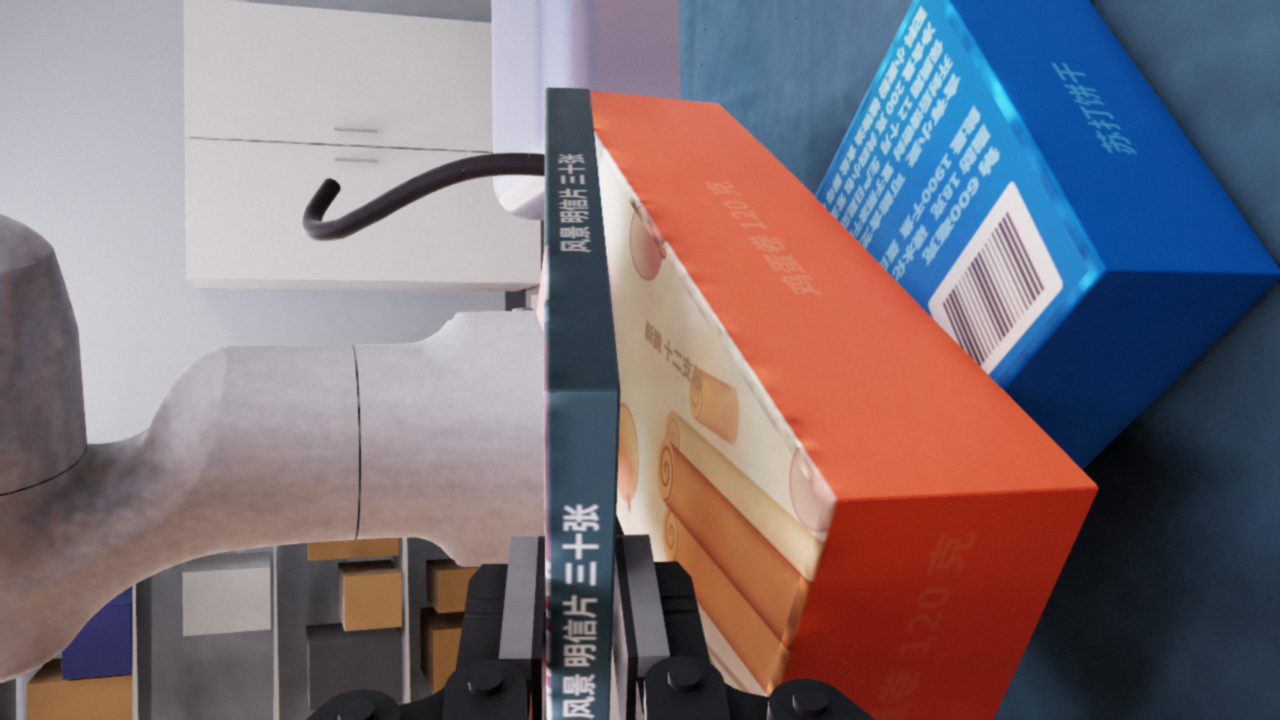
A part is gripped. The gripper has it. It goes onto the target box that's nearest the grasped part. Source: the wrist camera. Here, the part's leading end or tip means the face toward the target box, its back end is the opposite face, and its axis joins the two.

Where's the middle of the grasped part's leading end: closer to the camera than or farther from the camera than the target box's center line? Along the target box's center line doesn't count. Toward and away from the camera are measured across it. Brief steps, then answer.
Leading end at (597, 391), target box at (630, 373)
Gap along the axis ≈ 22.6 mm
Pushed straight on, it lands at (688, 389)
Its miss has a component of 57.6 px closer to the camera
Scale that way ≈ 1.26 px/mm
Offset = 57.6 / 1.26 = 45.7 mm
=> Closer

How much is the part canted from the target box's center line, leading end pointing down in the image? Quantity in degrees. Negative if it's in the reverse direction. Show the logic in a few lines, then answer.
Leading end at (597, 391)
10 mm back along its center line: (554, 391)
If it were straight, that would be at (555, 392)
The difference has a component of 0.4 px up in the image
At about 4.34 px/mm, that's 0.4 / 4.34 = 0.1 mm
Its back end leans asin(0.1 / 10) = 1° that way, so its leading end points down in the image
=> 1

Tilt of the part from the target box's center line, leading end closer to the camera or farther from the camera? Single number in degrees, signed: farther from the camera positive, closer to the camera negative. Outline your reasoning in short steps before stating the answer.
Leading end at (597, 391)
10 mm back along its center line: (554, 391)
If it were straight, that would be at (555, 392)
The difference has a component of 2.4 px farther from the camera
At about 1.03 px/mm, that's 2.4 / 1.03 = 2.3 mm
Its back end leans asin(2.3 / 10) = 13° that way, so its leading end points closer to the camera
=> -13

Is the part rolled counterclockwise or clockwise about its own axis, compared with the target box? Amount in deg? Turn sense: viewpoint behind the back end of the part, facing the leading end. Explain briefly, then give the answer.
Across its leading end, its midline runs from (594, 551) to (601, 197)
Matched to the target box, that would run from (594, 551) to (601, 197)
So it's rolled about 0°
=> 0°
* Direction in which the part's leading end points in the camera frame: [1.00, -0.01, 0.08]
